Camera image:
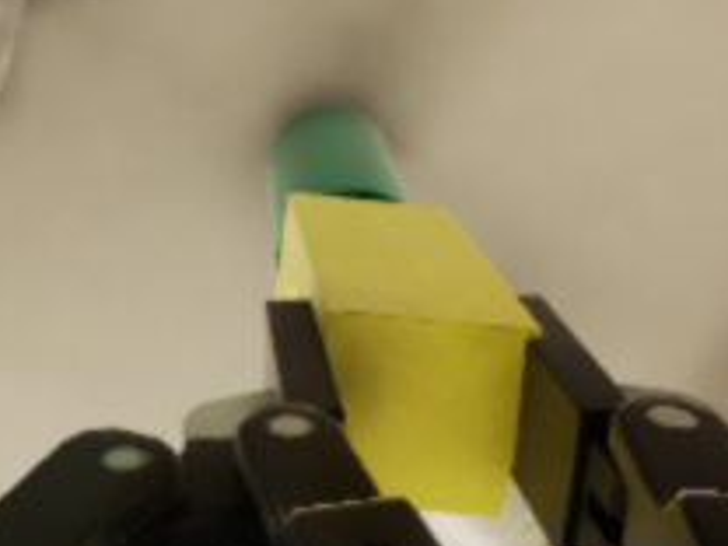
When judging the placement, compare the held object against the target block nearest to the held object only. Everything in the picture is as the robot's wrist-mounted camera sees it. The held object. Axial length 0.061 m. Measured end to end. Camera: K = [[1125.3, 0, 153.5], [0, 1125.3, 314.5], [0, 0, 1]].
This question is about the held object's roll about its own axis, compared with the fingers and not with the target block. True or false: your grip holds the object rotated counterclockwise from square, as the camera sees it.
False
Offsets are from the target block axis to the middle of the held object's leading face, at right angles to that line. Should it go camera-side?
Yes.
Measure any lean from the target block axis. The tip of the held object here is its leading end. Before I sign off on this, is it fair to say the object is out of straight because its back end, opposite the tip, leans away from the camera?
No
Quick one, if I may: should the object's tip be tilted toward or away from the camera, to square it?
Toward
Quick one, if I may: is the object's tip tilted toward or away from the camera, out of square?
Away
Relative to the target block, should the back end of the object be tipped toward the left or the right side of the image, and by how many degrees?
Toward the left side, 2.6 degrees
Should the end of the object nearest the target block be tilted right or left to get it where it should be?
right
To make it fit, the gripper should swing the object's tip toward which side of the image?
Right
